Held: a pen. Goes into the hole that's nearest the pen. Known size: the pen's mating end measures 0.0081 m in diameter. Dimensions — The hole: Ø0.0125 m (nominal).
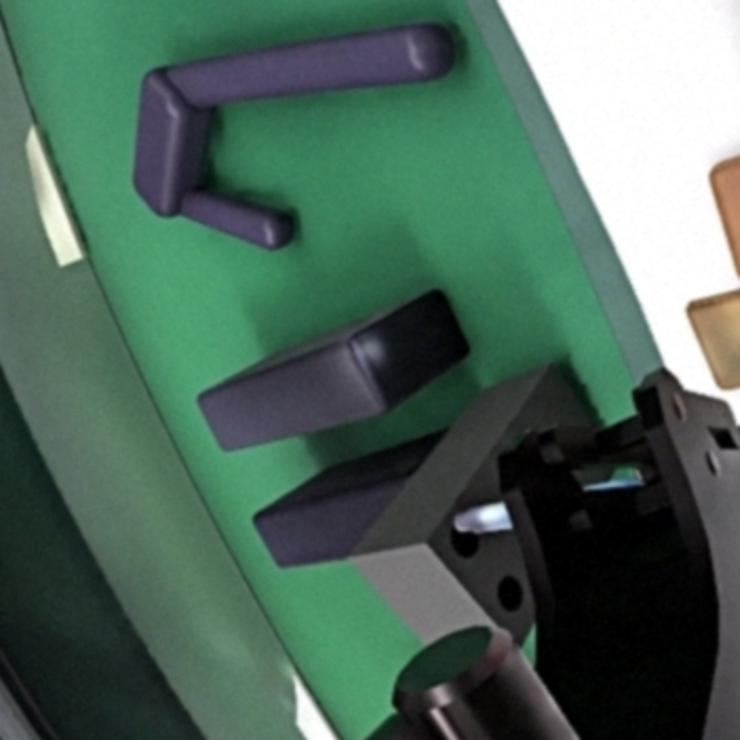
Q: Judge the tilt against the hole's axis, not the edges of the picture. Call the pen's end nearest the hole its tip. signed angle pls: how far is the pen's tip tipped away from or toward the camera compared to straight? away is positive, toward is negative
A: +5°
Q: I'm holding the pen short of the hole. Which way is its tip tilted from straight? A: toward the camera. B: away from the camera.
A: B
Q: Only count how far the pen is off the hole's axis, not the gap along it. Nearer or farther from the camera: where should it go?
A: farther
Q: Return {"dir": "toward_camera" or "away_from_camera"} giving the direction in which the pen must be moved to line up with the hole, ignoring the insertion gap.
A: {"dir": "away_from_camera"}
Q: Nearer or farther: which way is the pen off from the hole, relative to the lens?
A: Nearer
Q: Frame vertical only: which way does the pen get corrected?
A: Toward the bottom
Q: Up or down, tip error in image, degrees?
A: Up 3°
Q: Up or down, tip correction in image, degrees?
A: Down 3°
